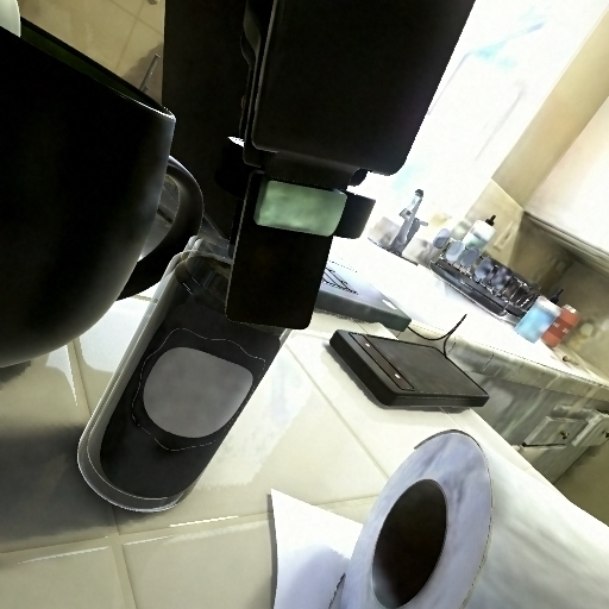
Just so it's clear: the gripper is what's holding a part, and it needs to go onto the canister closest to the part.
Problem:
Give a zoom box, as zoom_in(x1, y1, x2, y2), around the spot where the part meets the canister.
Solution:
zoom_in(100, 120, 390, 410)
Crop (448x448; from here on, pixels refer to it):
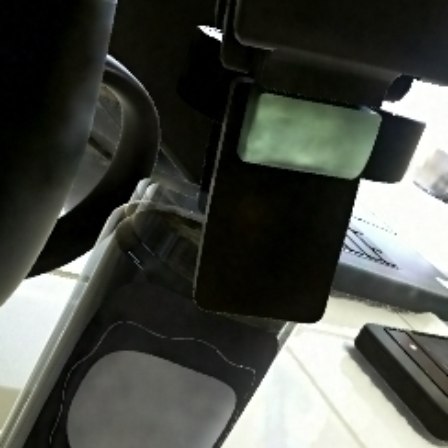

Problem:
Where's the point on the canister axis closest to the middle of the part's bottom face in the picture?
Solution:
x=287, y=129

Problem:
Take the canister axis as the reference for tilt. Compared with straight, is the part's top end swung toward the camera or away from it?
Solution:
The top end is swung toward the camera.

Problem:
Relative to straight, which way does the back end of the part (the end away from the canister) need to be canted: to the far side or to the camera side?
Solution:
Far side

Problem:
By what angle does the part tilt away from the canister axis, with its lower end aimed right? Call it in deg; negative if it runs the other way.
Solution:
9.1

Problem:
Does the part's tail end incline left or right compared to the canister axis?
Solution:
left

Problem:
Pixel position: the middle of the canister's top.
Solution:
x=217, y=253

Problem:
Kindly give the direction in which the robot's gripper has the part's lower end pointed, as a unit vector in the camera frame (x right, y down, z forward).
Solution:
[-0.37, 0.87, 0.33]

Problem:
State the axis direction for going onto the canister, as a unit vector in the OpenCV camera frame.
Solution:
[-0.51, 0.81, 0.29]

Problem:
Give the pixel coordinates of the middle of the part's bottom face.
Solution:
x=292, y=133

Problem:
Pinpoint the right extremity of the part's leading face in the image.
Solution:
x=401, y=178

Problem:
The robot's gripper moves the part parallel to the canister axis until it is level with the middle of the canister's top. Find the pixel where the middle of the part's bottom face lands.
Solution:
x=220, y=258
